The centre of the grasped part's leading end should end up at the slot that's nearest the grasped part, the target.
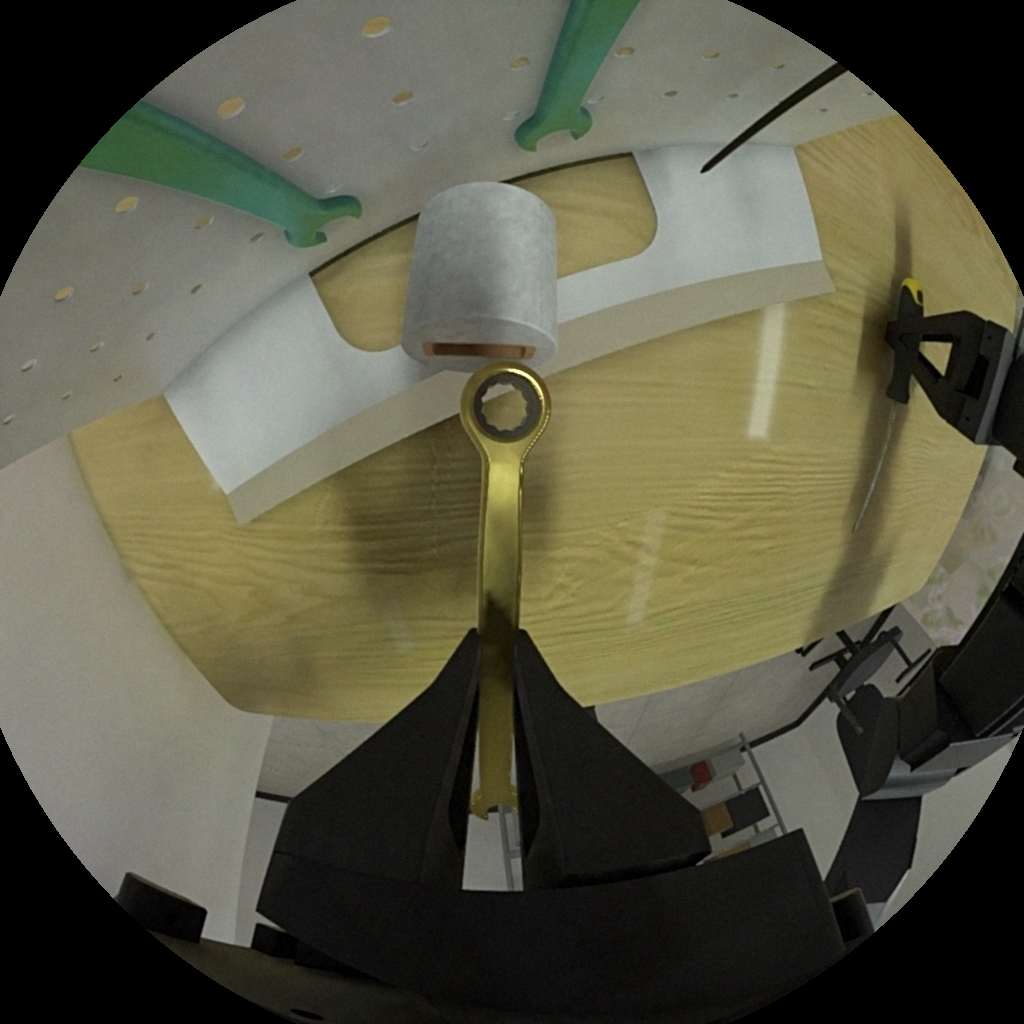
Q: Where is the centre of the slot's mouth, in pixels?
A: [478, 350]
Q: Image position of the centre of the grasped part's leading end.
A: [506, 362]
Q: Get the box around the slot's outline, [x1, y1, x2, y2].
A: [430, 343, 527, 358]
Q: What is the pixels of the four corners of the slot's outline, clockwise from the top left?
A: [430, 343], [527, 346], [523, 358], [433, 355]
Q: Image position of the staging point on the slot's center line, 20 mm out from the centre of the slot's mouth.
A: [475, 429]
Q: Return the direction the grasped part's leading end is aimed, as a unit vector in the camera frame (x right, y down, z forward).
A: [0.04, -0.98, -0.20]
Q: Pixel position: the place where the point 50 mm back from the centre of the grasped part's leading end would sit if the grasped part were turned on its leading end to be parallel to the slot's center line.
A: [500, 571]
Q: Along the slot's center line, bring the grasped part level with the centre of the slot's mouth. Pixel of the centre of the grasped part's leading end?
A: [507, 350]
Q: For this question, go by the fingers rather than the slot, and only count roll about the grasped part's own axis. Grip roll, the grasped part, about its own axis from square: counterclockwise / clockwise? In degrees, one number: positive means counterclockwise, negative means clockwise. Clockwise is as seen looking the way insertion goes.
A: -7
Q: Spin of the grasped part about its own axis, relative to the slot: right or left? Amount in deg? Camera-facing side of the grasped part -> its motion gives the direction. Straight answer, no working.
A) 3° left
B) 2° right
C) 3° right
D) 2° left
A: C
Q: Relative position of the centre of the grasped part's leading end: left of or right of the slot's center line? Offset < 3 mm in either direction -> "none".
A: right
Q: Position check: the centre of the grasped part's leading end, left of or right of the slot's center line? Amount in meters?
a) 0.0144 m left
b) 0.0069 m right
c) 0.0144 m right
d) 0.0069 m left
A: b
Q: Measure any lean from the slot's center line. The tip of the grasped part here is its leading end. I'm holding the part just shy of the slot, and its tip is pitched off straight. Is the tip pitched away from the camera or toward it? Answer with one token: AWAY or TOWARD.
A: TOWARD
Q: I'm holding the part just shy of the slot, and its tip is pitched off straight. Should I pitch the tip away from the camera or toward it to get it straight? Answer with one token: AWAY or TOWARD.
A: AWAY
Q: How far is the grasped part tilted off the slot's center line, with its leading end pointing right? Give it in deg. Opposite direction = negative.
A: 0
